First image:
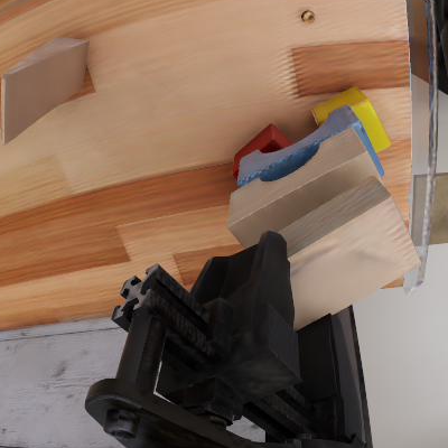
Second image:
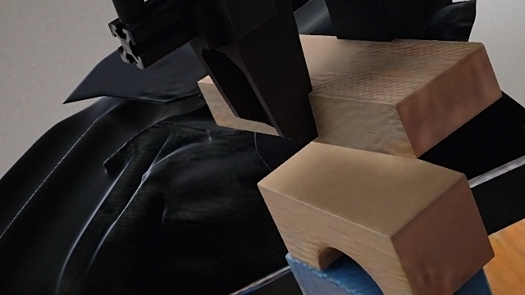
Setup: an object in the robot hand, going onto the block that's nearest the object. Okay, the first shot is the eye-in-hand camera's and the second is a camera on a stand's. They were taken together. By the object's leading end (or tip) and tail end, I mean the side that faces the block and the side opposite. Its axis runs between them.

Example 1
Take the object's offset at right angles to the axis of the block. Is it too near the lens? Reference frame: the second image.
Yes
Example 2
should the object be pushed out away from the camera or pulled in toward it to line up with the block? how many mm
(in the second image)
pushed out away from the camera, 17 mm
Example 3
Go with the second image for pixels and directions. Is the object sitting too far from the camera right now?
No
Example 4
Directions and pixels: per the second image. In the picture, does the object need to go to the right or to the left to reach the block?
It needs to go to the left.
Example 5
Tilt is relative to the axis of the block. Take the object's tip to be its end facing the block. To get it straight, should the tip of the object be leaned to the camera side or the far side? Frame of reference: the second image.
Lean it 8° to the far side.
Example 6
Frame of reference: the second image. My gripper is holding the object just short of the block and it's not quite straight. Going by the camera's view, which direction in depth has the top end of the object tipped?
Away from the camera
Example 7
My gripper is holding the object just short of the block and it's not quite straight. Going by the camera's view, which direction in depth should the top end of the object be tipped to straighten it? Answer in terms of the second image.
Toward the camera
